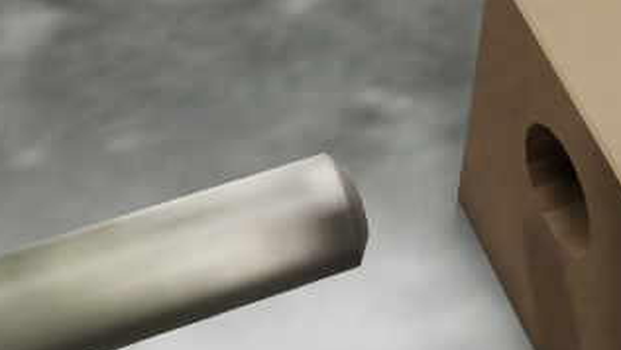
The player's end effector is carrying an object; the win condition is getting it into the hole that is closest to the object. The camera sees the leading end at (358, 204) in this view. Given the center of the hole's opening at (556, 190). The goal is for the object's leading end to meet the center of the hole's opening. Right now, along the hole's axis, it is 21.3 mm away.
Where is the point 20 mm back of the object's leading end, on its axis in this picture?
(189, 260)
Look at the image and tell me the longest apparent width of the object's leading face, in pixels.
106
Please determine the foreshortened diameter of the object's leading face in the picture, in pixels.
14
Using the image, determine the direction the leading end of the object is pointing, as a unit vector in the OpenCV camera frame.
[0.91, -0.27, 0.31]
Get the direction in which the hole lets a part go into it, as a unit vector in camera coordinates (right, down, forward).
[0.89, -0.28, 0.36]
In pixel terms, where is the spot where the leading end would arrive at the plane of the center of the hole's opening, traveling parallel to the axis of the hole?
(520, 148)
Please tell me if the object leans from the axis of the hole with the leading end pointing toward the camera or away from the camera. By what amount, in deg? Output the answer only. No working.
3.5° toward
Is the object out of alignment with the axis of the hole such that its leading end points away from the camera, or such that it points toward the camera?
toward
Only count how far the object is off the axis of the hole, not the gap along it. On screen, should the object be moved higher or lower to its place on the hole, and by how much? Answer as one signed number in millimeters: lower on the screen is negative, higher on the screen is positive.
-6.2 mm
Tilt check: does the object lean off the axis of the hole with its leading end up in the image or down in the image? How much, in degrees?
1.1° down
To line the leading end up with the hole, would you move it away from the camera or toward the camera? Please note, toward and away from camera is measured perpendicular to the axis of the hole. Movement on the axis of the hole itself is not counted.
toward
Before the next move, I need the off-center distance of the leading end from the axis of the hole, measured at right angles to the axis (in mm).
10.0
